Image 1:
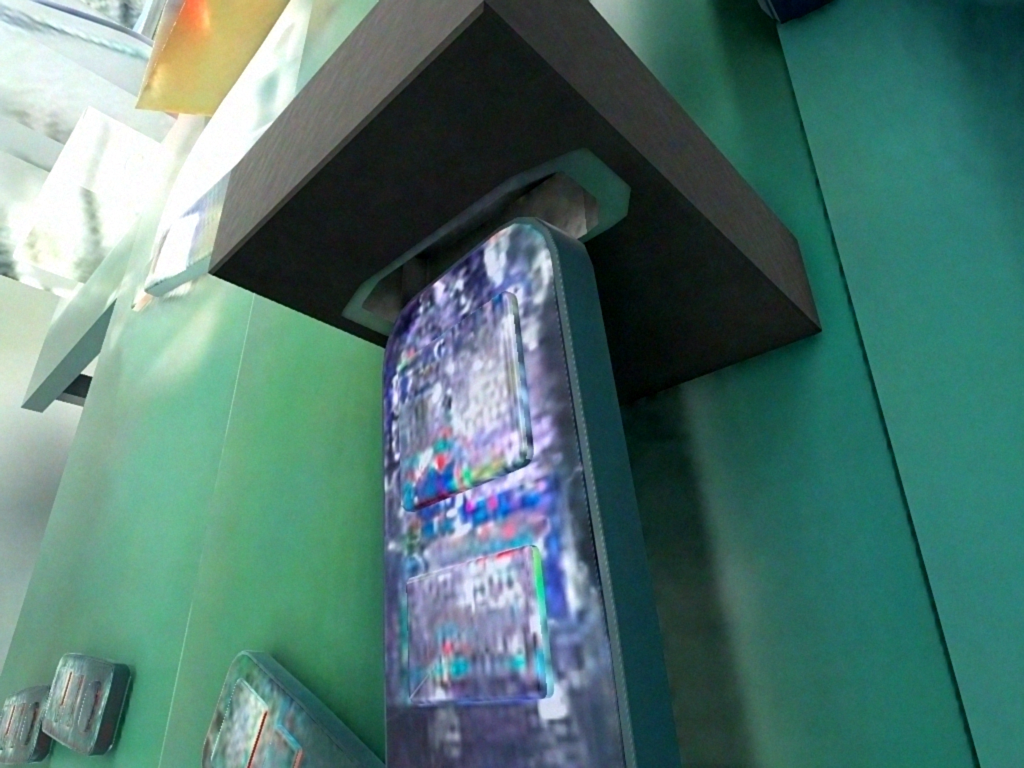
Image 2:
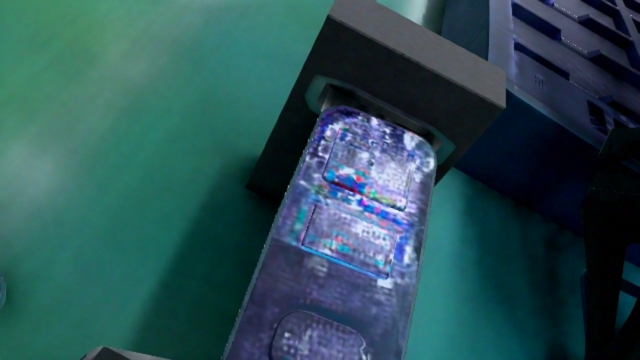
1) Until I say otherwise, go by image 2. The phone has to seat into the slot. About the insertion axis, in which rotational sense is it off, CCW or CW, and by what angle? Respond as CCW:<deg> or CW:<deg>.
CCW:6
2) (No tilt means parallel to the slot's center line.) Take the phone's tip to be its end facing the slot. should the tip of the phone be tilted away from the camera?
yes
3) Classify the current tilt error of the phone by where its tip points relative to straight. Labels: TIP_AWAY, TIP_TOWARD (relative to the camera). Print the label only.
TIP_TOWARD
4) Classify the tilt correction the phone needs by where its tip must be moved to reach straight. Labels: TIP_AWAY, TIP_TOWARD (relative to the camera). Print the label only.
TIP_AWAY
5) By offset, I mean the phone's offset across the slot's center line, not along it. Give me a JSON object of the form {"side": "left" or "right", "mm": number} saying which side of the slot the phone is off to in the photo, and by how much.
{"side": "right", "mm": 1}
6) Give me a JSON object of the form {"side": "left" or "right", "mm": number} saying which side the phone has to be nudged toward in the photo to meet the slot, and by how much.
{"side": "left", "mm": 1}
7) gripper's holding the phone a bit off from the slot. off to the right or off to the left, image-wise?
to the right
